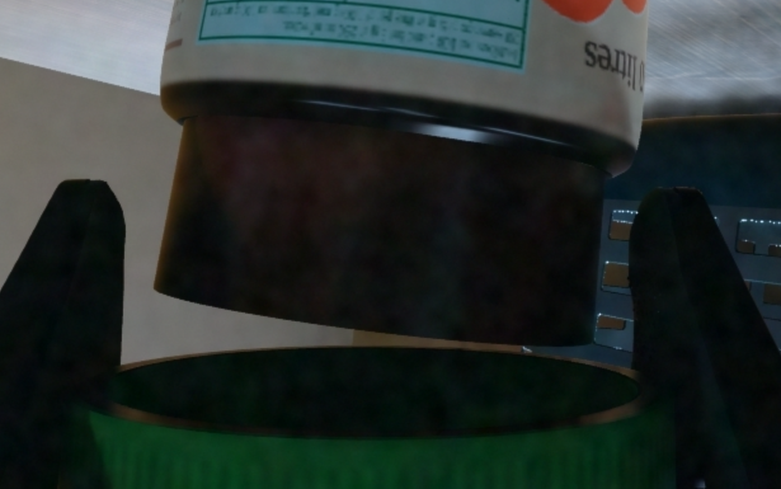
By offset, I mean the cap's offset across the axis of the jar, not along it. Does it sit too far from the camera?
No.
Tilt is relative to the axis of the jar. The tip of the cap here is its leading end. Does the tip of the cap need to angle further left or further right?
Further right
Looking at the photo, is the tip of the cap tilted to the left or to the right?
To the left.
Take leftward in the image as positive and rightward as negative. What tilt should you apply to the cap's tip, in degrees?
-6°
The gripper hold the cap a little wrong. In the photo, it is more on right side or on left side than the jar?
Right side
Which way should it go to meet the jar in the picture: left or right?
Left
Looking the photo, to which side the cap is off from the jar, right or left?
Right
